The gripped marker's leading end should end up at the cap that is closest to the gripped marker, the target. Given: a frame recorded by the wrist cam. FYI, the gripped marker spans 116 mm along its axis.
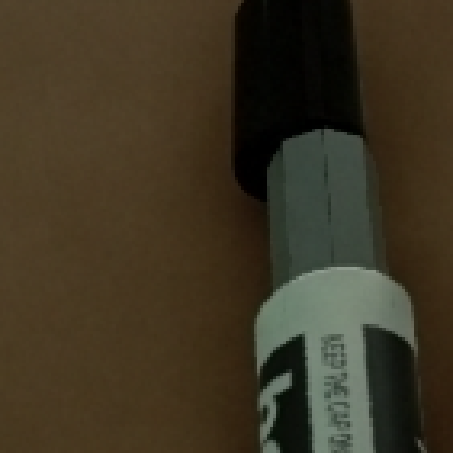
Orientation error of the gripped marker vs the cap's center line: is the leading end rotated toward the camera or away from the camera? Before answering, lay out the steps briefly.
If it were straight, the gripped marker would be seen about 50° from end-on
It's seen about 45° from end-on
Its rear end leans 50 - 45 = 5° toward the camera, so its leading end points away from the camera
So: Away
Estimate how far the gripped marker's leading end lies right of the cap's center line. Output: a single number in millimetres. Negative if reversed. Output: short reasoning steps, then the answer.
Leading end at [321, 167], cap at [300, 163]
Gap along the axis ≈ 4.2 mm
Pushed straight in, it lands at [319, 141]
Its miss has a component of 20.2 px right
Scale that way ≈ 7.95 px/mm
Offset = 20.2 / 7.95 = 2.5 mm
So: +2.5
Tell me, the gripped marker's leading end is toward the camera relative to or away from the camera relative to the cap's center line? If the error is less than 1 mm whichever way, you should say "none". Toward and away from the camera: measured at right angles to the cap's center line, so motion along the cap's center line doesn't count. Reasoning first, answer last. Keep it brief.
Leading end at [321, 167], cap at [300, 163]
Gap along the axis ≈ 4.2 mm
Pushed straight in, it lands at [319, 141]
Its miss has a component of 19.6 px toward the camera
Scale that way ≈ 5.27 px/mm
Offset = 19.6 / 5.27 = 3.7 mm
So: Toward
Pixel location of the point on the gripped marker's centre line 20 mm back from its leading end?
[330, 289]
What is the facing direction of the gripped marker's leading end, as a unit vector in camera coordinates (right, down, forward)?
[0.01, -0.85, 0.53]
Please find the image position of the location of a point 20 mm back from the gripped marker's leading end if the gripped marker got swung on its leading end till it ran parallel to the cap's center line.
[329, 299]
